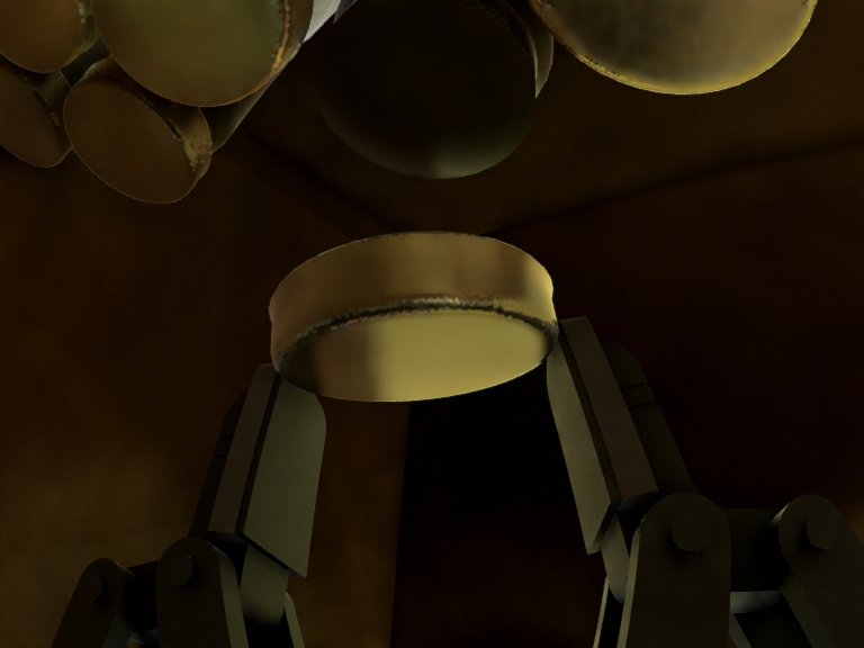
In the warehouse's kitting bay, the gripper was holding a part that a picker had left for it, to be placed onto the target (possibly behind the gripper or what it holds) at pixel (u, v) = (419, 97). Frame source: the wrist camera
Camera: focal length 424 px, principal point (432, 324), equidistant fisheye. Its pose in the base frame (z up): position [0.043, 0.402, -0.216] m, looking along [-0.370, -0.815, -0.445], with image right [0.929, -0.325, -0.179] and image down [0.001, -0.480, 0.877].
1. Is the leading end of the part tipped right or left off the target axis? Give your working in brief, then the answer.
Leading end at (412, 313)
10 mm back along its center line: (416, 365)
If it were straight, that would be at (400, 363)
The difference has a component of 16.3 px right
At about 5.77 px/mm, that's 16.3 / 5.77 = 2.8 mm
Its tail end leans asin(2.8 / 10) = 16° that way, so its leading end points left
Answer: Left
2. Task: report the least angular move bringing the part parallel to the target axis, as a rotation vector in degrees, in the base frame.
[-9, -14, 0]
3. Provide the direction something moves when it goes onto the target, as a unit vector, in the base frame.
[0.00, 0.00, -1.00]
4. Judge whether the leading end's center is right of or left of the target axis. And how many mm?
Right, 9.6 mm
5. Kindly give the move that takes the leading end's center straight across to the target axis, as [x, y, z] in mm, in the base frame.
[3.1, 23.3, 0.0]
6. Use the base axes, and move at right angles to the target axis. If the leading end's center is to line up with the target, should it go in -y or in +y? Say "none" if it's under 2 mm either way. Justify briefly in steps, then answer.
Move right ≈ -9.6 mm, along [0.85, -0.53, 0.00]
Move away from the camera ≈ -21.4 mm, along [-0.53, -0.85, 0.00]
y: -9.6 × -0.53 + -21.4 × -0.85 = 23.3 mm
Answer: +y
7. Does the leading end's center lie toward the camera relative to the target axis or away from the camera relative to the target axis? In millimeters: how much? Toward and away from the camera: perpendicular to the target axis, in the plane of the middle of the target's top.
Away, 21.4 mm
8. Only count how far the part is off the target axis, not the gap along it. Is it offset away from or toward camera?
Away
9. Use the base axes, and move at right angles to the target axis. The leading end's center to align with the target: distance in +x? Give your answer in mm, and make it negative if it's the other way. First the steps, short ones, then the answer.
Move right ≈ -9.6 mm, along [0.85, -0.53, 0.00]
Move away from the camera ≈ -21.4 mm, along [-0.53, -0.85, 0.00]
x: -9.6 × 0.85 + -21.4 × -0.53 = 3.2 mm
Answer: 3.2
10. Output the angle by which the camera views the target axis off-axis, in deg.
34 degrees
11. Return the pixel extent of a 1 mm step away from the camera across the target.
4.2
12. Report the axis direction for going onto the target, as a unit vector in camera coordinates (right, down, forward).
[0.18, -0.88, 0.45]
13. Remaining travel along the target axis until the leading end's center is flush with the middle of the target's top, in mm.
33.5 mm
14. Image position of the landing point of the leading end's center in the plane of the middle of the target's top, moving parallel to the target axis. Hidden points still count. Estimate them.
(442, 185)
